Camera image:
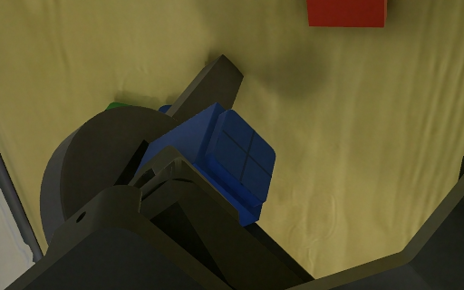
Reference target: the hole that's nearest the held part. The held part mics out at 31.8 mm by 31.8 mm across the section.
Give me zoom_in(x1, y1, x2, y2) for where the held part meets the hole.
zoom_in(90, 50, 320, 280)
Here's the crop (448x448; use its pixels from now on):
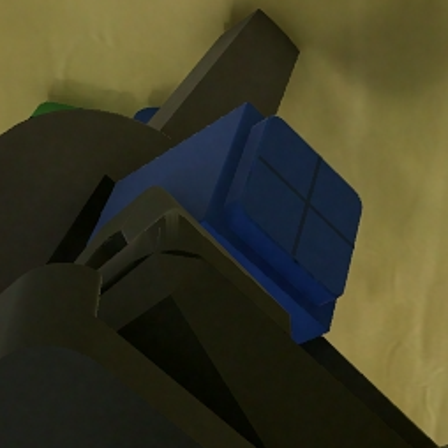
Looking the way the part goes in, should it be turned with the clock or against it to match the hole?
With it
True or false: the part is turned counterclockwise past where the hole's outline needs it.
True
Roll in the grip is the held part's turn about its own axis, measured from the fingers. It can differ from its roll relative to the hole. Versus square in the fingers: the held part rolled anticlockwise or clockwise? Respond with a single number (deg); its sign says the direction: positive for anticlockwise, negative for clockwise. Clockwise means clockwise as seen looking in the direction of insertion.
1
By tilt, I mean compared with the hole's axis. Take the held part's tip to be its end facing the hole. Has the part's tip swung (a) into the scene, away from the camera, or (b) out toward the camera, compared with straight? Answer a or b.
b
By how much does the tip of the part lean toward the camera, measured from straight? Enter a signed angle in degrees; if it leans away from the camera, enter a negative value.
5°
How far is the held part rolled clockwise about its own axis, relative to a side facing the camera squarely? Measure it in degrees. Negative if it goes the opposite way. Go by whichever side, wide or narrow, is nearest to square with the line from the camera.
-31
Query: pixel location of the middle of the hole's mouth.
(132, 293)
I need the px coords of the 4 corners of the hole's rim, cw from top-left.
(105, 173), (227, 285), (161, 420), (21, 302)
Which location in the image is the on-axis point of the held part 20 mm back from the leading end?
(217, 250)
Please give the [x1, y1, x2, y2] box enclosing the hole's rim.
[21, 173, 227, 420]
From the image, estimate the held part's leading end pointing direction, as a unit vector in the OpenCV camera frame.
[-0.72, 0.39, 0.58]
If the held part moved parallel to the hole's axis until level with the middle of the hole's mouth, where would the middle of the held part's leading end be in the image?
(132, 294)
